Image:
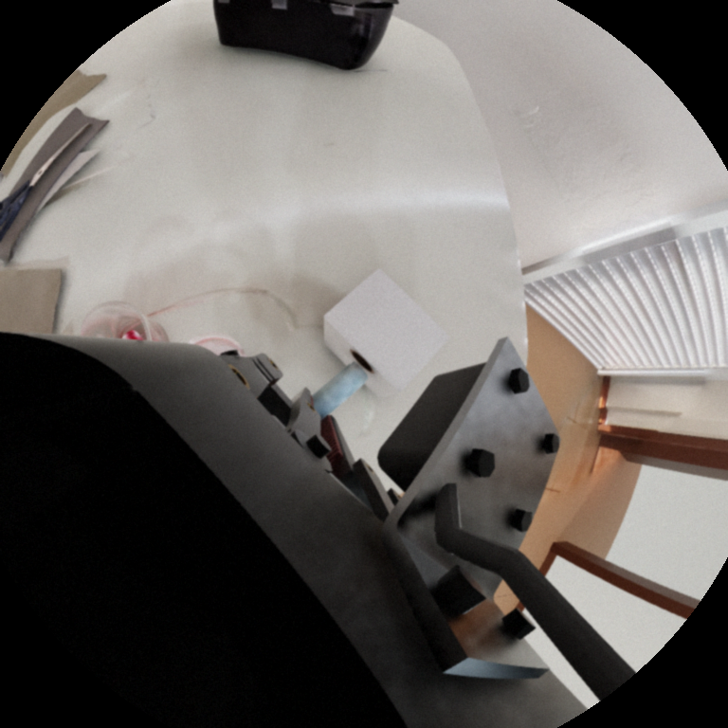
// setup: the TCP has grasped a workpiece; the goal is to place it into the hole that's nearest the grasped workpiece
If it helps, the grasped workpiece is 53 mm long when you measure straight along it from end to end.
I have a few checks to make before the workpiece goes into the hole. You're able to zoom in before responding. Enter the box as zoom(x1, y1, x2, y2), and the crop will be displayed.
zoom(290, 340, 390, 440)
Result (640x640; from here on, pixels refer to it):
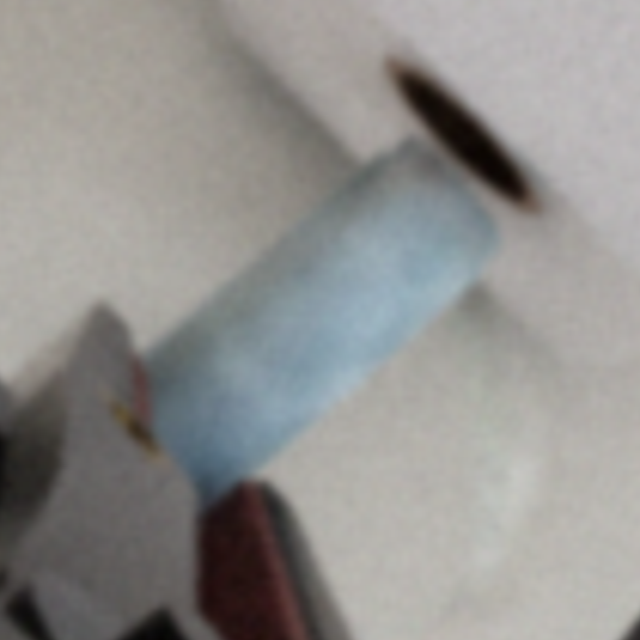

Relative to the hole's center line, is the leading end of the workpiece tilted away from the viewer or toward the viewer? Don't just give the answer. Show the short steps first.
If it were straight, the workpiece would be seen about 79° from end-on
It's seen about 82° from end-on
Its tail end leans 82 - 79 = 3° away from the viewer, so its leading end points toward the viewer
So: toward

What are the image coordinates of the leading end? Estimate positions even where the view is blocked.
[461, 186]

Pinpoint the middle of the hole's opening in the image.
[462, 136]

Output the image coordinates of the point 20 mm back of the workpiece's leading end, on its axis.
[307, 319]

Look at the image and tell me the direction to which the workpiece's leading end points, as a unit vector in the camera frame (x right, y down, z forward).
[0.75, -0.65, 0.15]

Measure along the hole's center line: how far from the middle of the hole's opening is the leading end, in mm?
2.5 mm

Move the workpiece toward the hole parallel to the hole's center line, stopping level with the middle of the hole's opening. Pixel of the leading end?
[478, 168]
